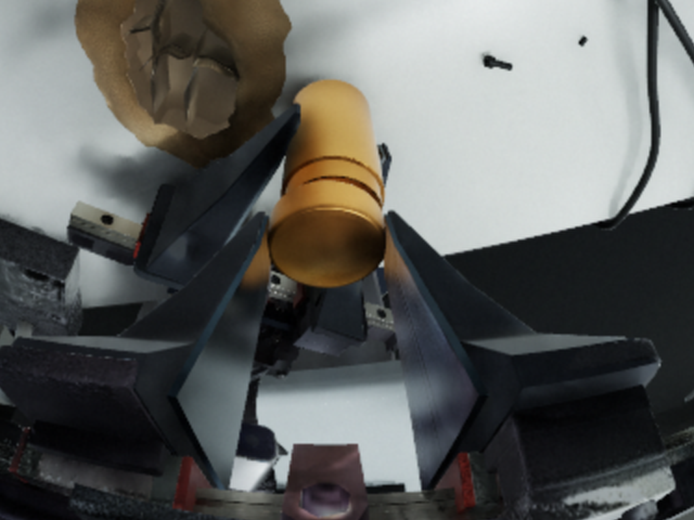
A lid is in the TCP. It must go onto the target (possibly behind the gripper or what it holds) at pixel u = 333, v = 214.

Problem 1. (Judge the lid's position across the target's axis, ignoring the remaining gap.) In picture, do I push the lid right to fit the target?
Yes
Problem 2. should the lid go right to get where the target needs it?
yes
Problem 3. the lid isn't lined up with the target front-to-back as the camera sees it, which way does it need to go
back, away from the camera
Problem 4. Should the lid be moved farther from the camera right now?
Yes
